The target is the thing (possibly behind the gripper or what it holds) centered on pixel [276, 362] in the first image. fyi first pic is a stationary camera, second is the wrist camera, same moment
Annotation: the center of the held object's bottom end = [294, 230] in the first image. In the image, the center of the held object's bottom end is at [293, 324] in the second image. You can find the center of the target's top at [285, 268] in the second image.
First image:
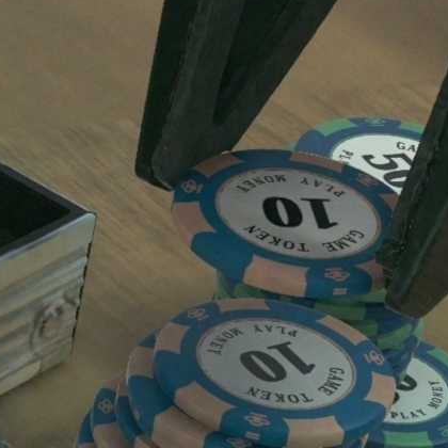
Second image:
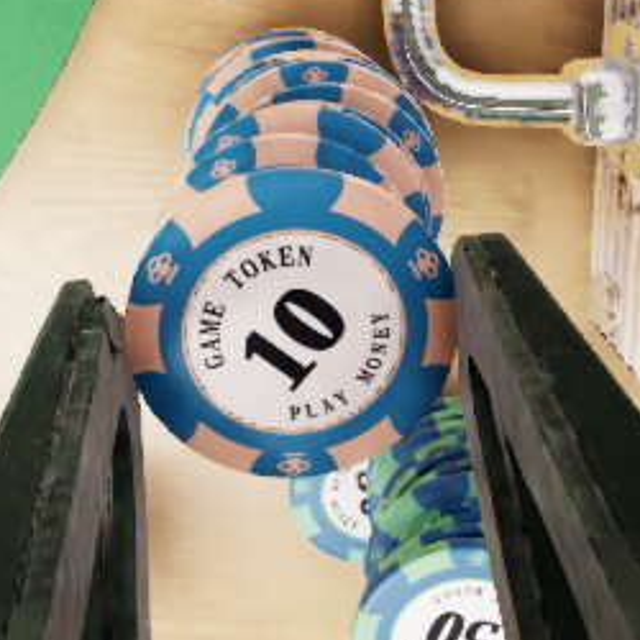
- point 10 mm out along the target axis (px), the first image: [288, 310]
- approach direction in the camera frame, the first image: [-0.20, 0.87, 0.46]
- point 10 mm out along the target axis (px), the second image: [289, 296]
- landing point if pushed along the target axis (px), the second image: [282, 244]
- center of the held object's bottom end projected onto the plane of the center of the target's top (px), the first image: [264, 371]
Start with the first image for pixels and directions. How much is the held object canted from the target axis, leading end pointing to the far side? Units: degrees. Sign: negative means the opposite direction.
1
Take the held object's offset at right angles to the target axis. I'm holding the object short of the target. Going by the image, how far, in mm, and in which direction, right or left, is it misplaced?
1.7 mm, left
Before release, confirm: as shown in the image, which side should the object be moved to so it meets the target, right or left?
Right
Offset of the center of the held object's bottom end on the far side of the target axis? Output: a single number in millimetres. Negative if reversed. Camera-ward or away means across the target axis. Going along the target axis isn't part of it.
-3.5
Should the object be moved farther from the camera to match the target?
Yes
